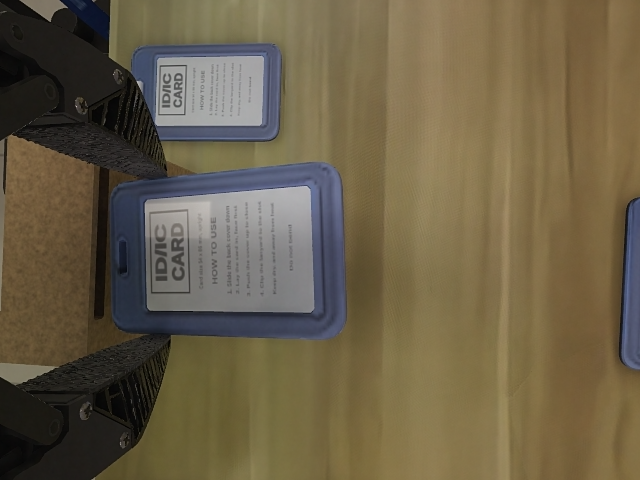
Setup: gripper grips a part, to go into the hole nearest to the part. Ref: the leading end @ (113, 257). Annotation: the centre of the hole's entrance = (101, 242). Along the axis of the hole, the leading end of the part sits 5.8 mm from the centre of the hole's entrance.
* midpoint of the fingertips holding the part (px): (167, 255)
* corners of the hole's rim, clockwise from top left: (99, 164), (109, 167), (103, 318), (93, 320)
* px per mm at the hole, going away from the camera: 1.3
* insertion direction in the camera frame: [-0.99, -0.03, 0.11]
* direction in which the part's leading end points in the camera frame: [-0.95, 0.04, 0.31]
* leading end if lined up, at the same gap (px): (113, 243)
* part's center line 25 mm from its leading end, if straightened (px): (164, 259)
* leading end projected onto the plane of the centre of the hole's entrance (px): (101, 257)

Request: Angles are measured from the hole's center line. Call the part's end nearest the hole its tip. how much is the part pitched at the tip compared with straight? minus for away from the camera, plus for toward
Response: -12°

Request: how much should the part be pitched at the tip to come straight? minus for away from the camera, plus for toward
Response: +12°

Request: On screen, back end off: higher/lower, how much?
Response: Higher, 4°

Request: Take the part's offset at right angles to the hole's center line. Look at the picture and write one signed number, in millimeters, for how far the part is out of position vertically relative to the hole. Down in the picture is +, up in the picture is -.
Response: +6.7 mm

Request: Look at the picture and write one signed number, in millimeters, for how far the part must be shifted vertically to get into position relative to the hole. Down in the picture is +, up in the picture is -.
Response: -6.7 mm

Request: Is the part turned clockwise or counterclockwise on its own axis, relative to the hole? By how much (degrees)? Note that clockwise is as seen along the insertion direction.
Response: 0°
